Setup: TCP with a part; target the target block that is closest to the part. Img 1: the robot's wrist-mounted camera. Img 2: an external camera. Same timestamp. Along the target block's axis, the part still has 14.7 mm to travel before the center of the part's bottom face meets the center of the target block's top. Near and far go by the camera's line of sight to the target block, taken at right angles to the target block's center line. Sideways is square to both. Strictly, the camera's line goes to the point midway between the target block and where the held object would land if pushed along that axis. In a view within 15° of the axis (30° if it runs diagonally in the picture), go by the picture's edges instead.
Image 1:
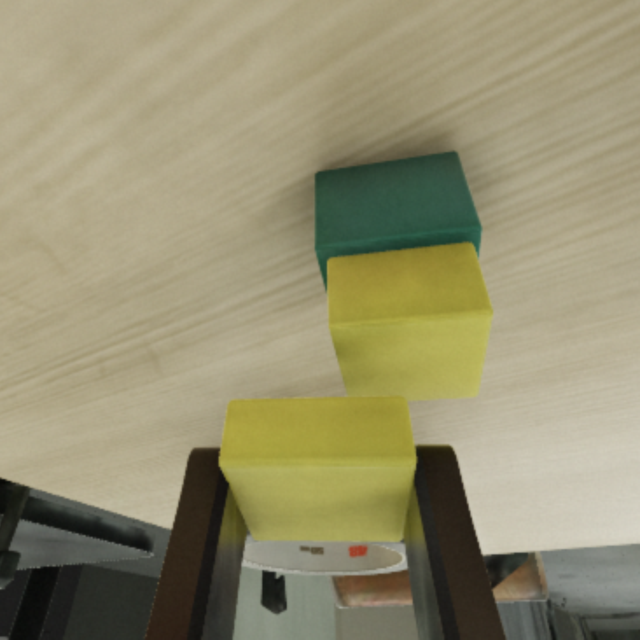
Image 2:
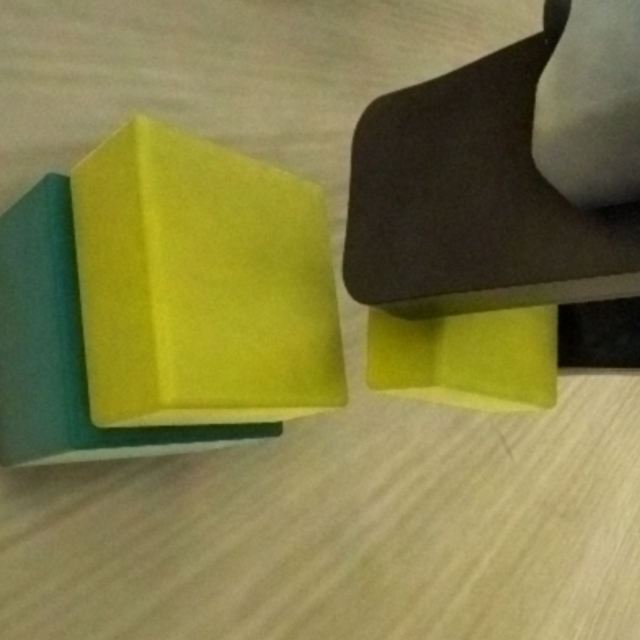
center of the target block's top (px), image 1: (411, 367)
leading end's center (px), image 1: (321, 443)
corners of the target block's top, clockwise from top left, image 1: (326, 328), (496, 312), (480, 399), (348, 406)
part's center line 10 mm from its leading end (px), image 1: (322, 502)
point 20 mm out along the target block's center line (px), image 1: (427, 474)
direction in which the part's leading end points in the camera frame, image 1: [0.03, -0.68, 0.73]
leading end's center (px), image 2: (438, 282)
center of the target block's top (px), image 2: (259, 277)
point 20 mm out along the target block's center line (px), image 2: (380, 224)
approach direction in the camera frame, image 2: [-0.80, 0.14, 0.58]
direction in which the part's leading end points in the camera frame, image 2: [-0.80, 0.03, 0.60]
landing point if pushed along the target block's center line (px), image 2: (358, 309)
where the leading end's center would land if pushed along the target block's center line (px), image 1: (320, 369)
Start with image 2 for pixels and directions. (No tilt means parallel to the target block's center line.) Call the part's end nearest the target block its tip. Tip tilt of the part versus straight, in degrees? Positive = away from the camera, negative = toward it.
+3°
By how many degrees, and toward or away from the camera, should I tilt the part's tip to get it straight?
3 degrees, toward the camera.
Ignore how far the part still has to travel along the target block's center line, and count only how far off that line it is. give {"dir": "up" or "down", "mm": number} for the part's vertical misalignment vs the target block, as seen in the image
{"dir": "down", "mm": 8}
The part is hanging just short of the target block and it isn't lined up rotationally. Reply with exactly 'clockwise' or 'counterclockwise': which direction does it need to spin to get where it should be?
counterclockwise
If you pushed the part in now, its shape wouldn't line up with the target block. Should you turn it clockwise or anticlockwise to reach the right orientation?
Turn it anticlockwise.
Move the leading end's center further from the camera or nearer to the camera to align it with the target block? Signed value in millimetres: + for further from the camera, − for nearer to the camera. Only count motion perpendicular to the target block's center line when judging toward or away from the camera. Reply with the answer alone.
-15
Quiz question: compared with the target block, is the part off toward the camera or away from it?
Away from it
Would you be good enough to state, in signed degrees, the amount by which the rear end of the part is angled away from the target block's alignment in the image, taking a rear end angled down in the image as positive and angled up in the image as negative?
+5°
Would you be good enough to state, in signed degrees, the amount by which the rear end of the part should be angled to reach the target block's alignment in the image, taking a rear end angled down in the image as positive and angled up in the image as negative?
-5°
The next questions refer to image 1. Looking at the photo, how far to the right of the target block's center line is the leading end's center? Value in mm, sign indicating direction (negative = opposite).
-18
